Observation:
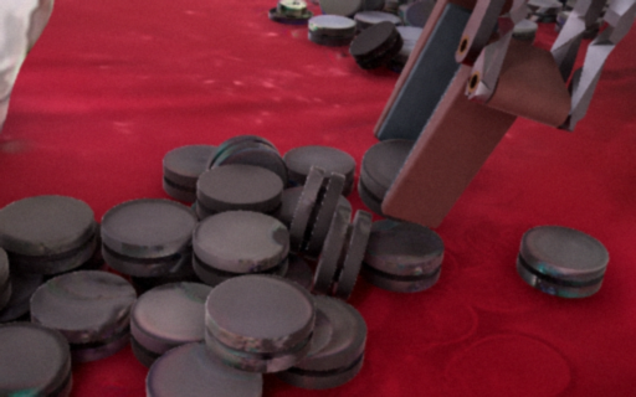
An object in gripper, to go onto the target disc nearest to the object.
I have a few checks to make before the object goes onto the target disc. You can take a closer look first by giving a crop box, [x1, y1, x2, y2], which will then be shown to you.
[280, 120, 470, 310]
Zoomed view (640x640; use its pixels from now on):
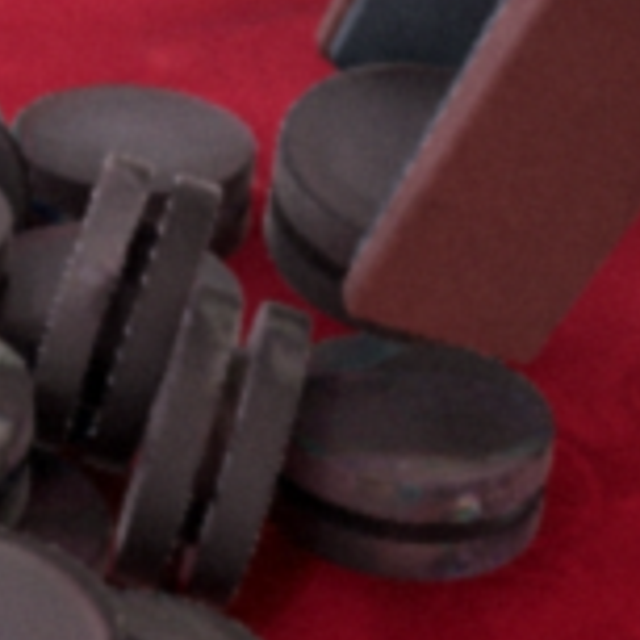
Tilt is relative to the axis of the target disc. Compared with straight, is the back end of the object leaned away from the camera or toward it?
Toward the camera
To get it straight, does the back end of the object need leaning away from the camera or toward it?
Away from the camera
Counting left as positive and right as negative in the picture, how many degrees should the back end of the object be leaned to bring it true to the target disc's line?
3°
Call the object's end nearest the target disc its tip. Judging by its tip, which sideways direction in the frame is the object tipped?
Left
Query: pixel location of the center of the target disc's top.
[409, 404]
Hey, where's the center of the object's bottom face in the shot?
[413, 246]
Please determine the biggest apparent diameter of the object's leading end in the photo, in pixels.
304
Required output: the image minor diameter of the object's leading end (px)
191
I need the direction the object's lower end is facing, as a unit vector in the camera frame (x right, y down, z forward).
[-0.09, 0.75, 0.65]
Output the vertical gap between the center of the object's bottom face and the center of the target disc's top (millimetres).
20.6
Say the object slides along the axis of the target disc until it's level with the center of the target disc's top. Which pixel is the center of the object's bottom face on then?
[391, 406]
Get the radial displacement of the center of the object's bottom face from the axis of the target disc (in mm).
2.3
